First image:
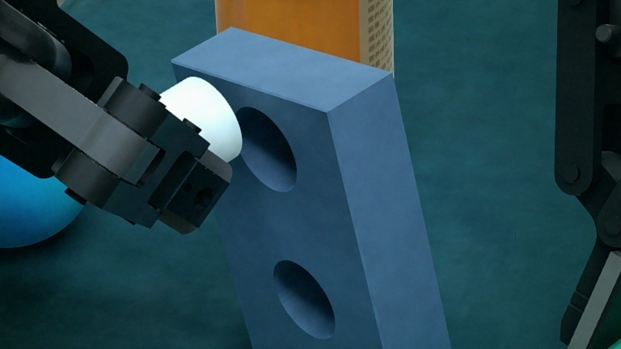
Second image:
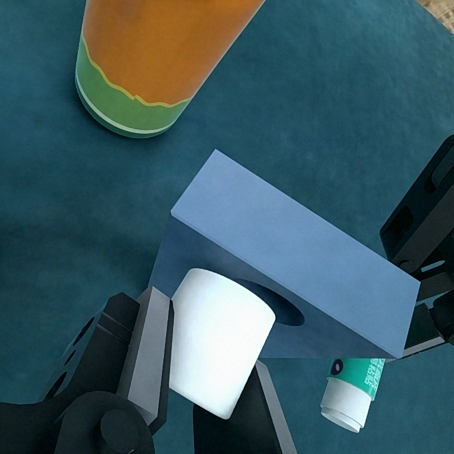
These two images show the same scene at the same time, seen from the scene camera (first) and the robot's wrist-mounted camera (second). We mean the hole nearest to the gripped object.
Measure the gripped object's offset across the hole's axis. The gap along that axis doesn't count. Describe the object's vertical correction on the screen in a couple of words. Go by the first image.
Move it down

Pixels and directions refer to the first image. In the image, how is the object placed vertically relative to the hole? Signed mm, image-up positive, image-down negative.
+14.7 mm

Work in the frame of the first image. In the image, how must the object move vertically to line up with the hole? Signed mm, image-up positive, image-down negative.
-14.7 mm

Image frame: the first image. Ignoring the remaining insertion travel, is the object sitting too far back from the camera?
Yes.

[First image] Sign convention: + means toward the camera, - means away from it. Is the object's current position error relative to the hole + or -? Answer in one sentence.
The error is -.

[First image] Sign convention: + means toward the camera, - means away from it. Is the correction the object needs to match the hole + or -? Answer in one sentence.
The correction is +.
